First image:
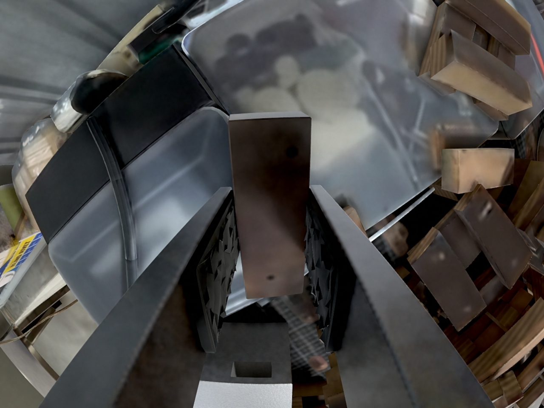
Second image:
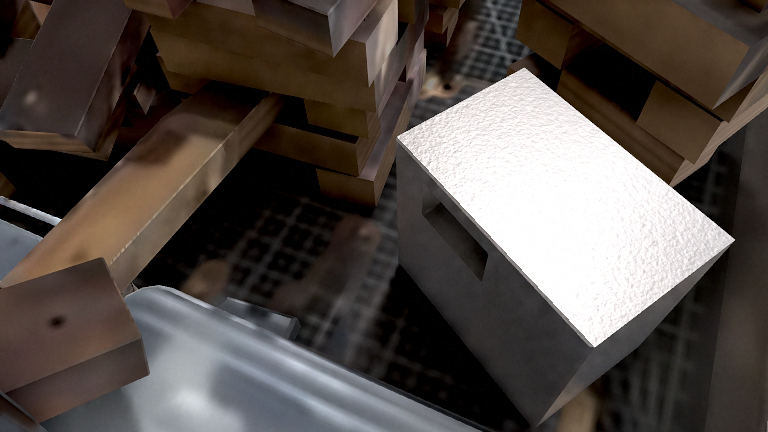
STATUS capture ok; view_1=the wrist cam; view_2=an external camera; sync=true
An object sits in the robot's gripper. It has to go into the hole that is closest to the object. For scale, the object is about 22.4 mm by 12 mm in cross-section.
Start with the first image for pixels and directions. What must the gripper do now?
Swing the object's rear end 16° away from the viewer, pivoting on its leading end. Twist it 7° clockwise, as seen from its rear end. Move the object 13 mm to the left and 17 mm away from the viewer. Then push it straight in.
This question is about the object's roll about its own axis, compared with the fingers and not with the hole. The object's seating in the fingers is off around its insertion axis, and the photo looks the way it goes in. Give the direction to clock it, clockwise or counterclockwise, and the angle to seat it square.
clockwise, 7°
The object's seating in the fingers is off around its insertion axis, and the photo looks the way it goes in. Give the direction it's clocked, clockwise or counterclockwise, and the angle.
counterclockwise, 7°
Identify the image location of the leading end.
(272, 286)
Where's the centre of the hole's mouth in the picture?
(251, 369)
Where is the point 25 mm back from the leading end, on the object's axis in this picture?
(271, 237)
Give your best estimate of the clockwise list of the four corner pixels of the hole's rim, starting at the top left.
(233, 361), (271, 361), (271, 377), (230, 376)
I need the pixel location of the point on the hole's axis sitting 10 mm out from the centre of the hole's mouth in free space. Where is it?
(250, 358)
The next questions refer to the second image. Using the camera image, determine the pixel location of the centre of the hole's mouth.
(452, 232)
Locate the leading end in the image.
(126, 313)
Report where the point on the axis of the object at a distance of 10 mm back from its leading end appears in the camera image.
(69, 335)
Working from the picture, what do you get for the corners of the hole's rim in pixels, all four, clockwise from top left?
(423, 182), (488, 253), (481, 282), (421, 214)
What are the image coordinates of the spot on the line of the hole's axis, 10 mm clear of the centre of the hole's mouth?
(418, 253)
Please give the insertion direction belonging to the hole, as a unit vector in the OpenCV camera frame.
[0.82, -0.48, 0.29]
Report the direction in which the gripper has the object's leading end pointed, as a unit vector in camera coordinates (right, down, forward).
[0.80, -0.30, 0.51]
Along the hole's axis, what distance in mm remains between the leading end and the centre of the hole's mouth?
69 mm
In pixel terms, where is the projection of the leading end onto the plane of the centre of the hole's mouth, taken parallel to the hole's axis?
(416, 151)
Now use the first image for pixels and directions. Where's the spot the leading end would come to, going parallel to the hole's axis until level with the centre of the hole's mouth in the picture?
(276, 388)
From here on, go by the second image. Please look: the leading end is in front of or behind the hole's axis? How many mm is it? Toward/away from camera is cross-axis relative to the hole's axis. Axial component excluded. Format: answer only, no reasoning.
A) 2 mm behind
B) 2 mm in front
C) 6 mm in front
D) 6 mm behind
C
